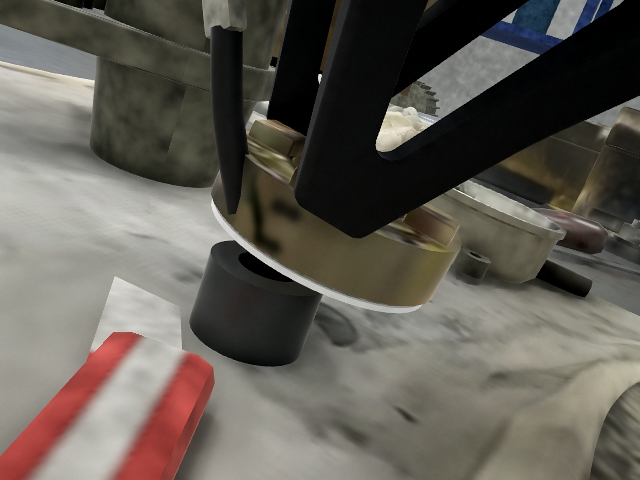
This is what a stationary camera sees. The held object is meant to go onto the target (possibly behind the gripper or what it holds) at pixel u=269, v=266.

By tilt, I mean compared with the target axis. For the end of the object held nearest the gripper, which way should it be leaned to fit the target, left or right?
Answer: left
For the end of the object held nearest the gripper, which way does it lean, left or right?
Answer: right
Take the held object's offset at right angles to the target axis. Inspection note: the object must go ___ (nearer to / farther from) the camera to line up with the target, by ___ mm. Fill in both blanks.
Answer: Nearer to, 7.1 mm
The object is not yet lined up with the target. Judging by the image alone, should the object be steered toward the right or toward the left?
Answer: Toward the left
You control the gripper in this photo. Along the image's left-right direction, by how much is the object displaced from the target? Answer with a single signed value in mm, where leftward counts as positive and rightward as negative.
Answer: -9.1 mm
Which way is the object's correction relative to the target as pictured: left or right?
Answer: Left
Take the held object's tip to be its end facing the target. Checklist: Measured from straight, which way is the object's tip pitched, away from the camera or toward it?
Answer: The tip is pitched 2° away from the camera.
